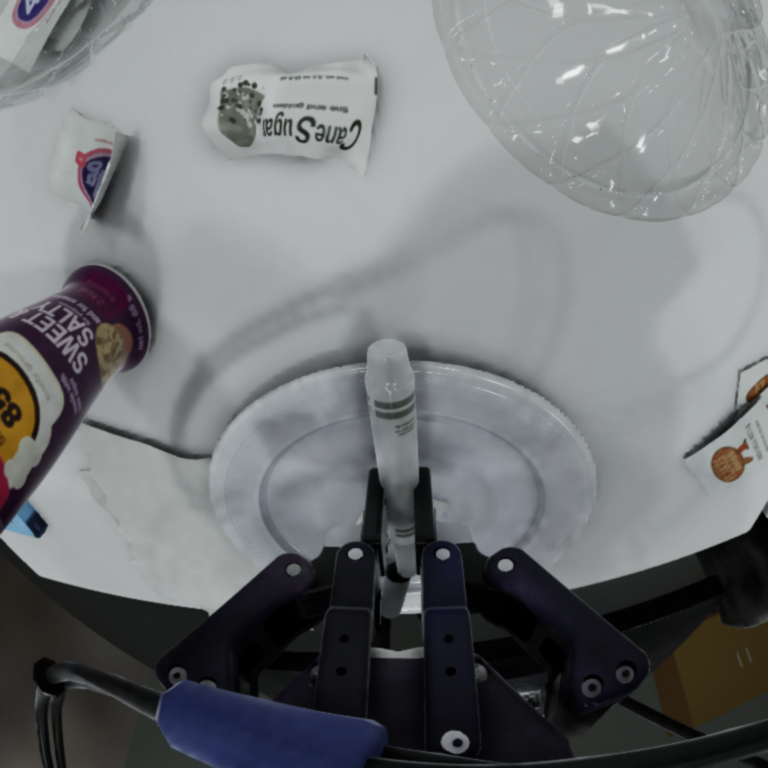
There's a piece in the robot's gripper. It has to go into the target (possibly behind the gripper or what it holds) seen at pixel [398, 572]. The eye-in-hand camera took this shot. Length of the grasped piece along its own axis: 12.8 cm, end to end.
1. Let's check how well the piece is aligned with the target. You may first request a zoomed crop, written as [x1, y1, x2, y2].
[340, 510, 470, 640]
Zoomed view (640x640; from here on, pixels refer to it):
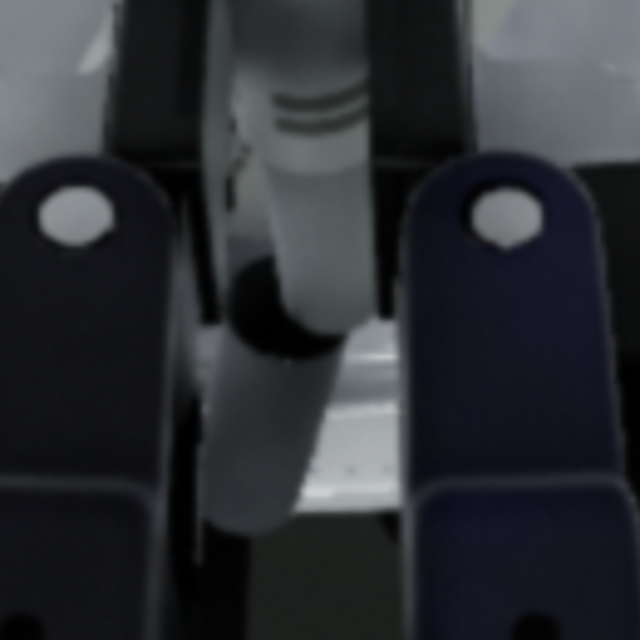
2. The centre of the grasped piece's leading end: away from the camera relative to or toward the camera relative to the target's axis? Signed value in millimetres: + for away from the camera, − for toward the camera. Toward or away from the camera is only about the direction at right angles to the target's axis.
-5.2
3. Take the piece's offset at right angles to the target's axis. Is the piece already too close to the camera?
Yes
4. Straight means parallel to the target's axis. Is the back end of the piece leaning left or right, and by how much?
Left, 9°
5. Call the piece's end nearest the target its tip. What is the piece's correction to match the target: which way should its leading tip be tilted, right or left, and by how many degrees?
Left, 9 degrees
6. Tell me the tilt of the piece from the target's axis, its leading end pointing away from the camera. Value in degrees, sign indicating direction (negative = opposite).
8
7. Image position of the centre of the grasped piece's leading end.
(334, 288)
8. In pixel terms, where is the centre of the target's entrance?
(289, 306)
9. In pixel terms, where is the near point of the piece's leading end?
(324, 334)
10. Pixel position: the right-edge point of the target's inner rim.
(352, 321)
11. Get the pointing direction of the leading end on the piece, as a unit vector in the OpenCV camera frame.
[0.09, 0.80, 0.59]
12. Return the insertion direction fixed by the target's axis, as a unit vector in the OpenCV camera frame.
[-0.10, 0.85, 0.51]
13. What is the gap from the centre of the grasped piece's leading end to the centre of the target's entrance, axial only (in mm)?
13.5 mm
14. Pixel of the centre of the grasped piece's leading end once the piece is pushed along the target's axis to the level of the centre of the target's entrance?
(316, 353)
